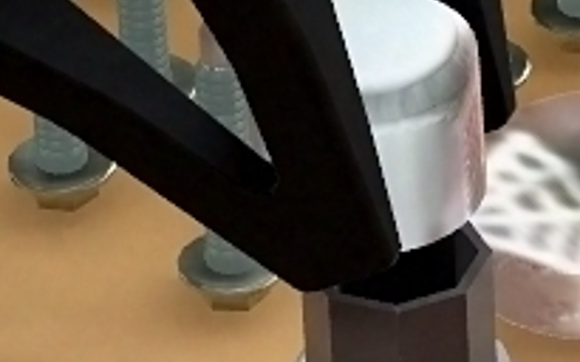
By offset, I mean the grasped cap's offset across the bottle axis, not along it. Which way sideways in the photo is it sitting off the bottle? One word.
left
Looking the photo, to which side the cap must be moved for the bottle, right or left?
Right
